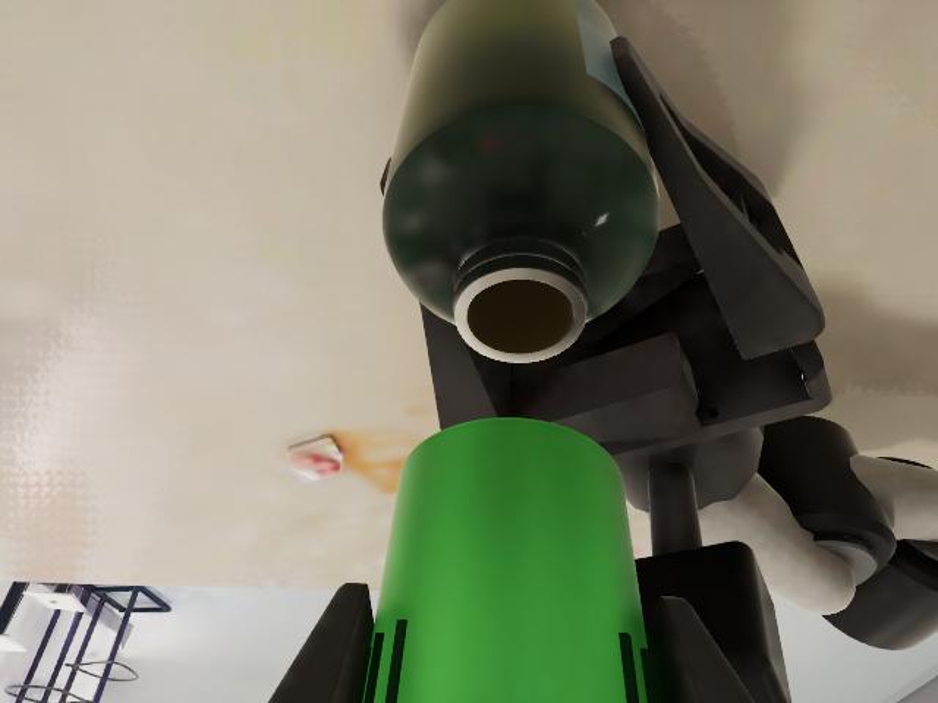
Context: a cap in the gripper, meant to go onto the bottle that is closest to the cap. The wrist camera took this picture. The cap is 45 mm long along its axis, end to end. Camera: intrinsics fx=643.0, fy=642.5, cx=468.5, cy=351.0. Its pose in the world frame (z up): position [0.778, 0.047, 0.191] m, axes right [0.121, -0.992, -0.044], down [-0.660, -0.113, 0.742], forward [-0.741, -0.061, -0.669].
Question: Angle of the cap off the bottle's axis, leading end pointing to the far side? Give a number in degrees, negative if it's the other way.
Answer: 6
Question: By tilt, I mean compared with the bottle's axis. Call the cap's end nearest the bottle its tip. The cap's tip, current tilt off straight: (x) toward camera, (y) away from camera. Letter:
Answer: y
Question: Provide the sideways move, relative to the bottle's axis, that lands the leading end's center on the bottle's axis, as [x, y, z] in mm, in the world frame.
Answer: [6.6, -0.8, 0.0]
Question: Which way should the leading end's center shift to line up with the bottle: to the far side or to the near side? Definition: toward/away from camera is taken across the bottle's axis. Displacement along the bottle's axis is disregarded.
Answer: Near side
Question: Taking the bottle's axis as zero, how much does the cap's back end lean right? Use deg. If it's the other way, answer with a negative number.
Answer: 0
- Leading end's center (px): x=509, y=490
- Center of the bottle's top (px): x=520, y=321
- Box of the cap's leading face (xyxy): [399, 415, 623, 549]
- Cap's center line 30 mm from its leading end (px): x=507, y=680
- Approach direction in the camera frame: [0.04, -0.74, 0.67]
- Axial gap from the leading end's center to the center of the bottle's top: 32.8 mm
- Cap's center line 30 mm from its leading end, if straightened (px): x=509, y=688
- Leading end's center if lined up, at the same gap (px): x=522, y=469
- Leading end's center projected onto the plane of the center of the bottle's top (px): x=510, y=344
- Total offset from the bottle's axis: 6.6 mm
